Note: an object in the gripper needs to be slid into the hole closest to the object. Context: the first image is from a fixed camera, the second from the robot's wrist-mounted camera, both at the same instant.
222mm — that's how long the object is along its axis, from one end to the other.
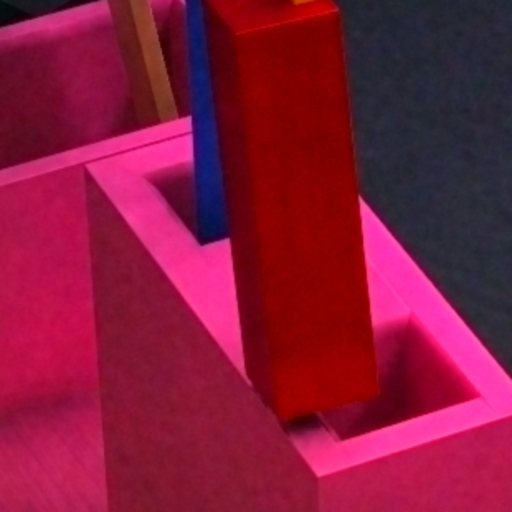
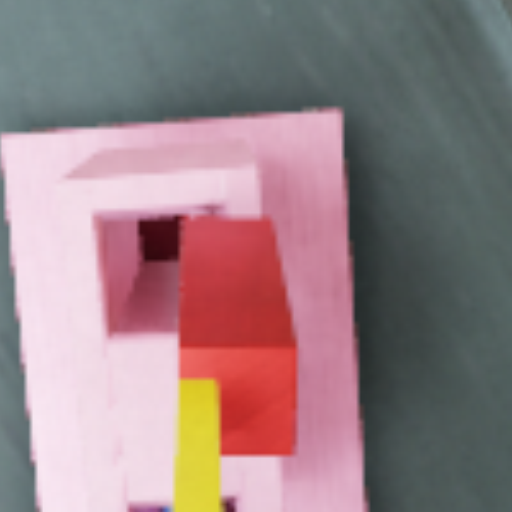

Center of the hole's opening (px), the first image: (374, 374)
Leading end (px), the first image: (312, 386)
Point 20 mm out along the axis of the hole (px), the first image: (371, 262)
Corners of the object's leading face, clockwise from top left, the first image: (245, 375), (344, 350), (380, 396), (279, 423)
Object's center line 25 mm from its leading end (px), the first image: (295, 229)
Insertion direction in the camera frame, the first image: [0.01, 0.81, 0.59]
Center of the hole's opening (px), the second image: (165, 273)
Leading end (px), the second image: (227, 259)
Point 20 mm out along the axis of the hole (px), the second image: (160, 292)
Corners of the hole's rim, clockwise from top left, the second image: (94, 214), (225, 204), (235, 331), (106, 342)
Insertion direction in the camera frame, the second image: [-0.03, -0.17, 0.98]
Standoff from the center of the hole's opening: 3 mm
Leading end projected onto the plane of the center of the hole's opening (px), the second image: (226, 257)
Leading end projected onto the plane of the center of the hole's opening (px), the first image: (313, 403)
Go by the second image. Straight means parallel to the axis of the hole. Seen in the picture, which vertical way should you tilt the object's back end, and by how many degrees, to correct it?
Up, 9°
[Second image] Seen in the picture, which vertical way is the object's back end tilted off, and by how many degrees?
Down, 9°
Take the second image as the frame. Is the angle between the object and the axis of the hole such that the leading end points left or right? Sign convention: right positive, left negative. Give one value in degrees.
-1
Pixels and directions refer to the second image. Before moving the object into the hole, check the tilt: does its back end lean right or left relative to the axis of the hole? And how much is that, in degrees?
1° right
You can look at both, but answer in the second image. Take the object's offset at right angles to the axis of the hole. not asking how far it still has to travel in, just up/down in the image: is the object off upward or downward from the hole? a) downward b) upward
b
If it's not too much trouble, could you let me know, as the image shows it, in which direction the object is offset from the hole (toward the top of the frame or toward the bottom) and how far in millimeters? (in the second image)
Toward the top of the frame, 3 mm
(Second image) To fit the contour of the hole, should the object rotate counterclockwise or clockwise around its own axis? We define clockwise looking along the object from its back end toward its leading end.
Counterclockwise
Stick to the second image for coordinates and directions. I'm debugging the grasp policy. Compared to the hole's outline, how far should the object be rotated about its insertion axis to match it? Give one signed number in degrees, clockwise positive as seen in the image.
-5°
